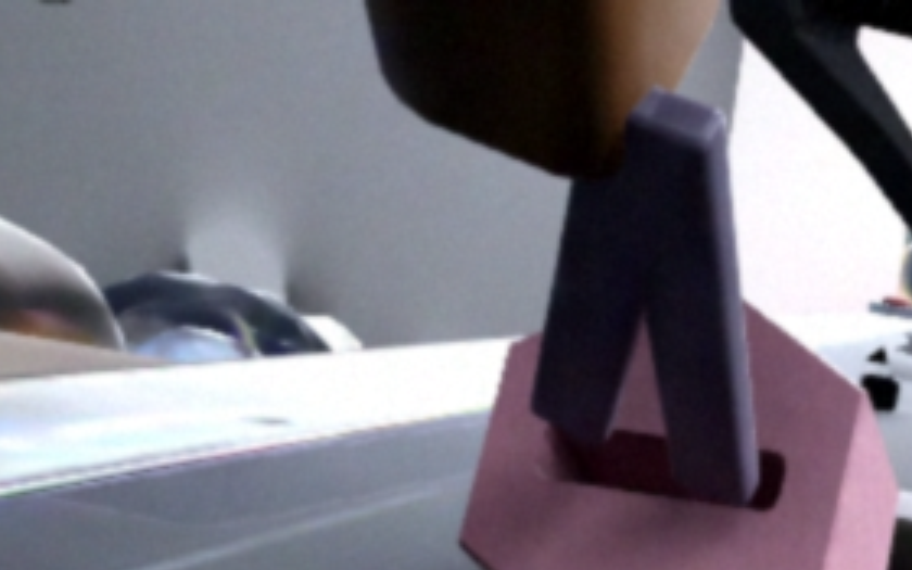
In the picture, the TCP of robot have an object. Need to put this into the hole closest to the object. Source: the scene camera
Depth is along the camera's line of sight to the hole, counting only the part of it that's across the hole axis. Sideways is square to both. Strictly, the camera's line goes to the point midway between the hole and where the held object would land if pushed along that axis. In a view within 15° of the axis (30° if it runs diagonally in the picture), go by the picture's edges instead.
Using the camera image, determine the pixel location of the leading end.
(645, 453)
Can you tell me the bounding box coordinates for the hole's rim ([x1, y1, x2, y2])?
[531, 419, 789, 513]
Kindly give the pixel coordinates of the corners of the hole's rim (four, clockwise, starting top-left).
(546, 419), (789, 453), (776, 513), (531, 477)
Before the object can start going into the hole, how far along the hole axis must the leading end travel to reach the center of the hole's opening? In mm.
3.3 mm
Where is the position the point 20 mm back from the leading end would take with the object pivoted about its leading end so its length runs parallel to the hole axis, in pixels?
(570, 329)
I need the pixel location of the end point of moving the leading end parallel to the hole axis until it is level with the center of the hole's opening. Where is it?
(656, 470)
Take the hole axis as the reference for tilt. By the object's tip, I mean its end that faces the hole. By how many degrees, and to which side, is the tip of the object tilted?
12° to the left
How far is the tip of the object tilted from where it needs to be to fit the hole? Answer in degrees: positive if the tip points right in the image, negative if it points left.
-12°
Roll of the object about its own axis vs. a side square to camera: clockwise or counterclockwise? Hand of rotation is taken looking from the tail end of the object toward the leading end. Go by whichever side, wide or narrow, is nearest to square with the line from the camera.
Clockwise
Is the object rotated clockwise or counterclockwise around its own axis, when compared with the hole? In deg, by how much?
11 degrees clockwise
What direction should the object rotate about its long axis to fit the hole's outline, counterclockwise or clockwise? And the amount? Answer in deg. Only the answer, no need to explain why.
11 degrees counterclockwise
